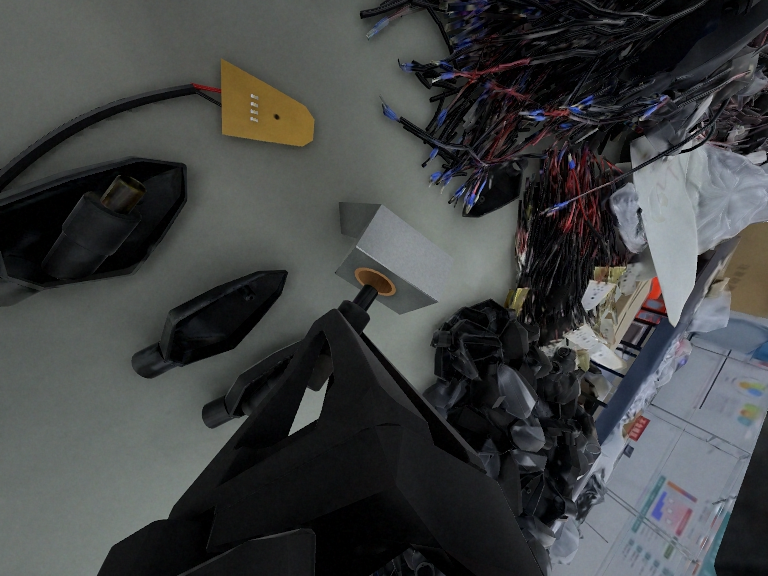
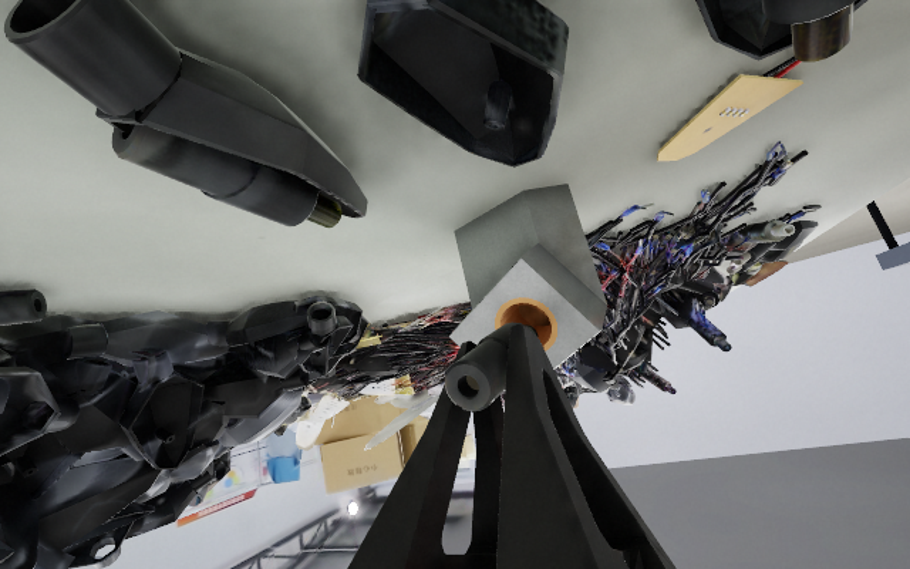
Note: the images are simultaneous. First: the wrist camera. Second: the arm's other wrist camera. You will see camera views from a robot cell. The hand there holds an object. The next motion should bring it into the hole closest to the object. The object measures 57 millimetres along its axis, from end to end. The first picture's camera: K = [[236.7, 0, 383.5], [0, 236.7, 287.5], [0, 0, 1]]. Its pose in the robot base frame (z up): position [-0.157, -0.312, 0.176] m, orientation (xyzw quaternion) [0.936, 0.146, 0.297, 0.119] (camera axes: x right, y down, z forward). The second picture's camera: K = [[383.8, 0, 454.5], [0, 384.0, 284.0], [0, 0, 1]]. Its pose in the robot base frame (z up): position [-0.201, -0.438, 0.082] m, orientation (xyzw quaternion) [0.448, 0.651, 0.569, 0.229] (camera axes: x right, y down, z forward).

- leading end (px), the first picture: (371, 288)
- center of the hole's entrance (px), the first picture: (374, 282)
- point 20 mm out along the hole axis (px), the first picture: (359, 312)
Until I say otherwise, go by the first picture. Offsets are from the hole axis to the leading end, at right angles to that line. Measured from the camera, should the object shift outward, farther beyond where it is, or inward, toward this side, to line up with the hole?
Outward
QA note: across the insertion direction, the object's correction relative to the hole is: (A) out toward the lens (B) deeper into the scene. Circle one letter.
B
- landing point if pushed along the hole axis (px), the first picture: (375, 280)
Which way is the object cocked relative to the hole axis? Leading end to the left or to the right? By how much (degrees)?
7° right
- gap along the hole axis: 5.6 mm
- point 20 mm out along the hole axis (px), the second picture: (511, 347)
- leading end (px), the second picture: (527, 335)
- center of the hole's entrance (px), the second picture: (525, 326)
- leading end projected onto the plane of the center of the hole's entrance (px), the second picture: (530, 330)
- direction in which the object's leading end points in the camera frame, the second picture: [0.45, -0.12, 0.89]
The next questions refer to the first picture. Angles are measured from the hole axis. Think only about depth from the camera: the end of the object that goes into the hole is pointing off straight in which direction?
Toward the camera
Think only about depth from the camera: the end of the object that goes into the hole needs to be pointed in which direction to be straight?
Away from the camera
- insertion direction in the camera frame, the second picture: [0.42, -0.28, 0.87]
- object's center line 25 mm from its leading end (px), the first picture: (345, 326)
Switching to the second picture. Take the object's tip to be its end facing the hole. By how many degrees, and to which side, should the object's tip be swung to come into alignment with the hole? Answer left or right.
2 degrees, left
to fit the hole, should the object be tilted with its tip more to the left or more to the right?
left
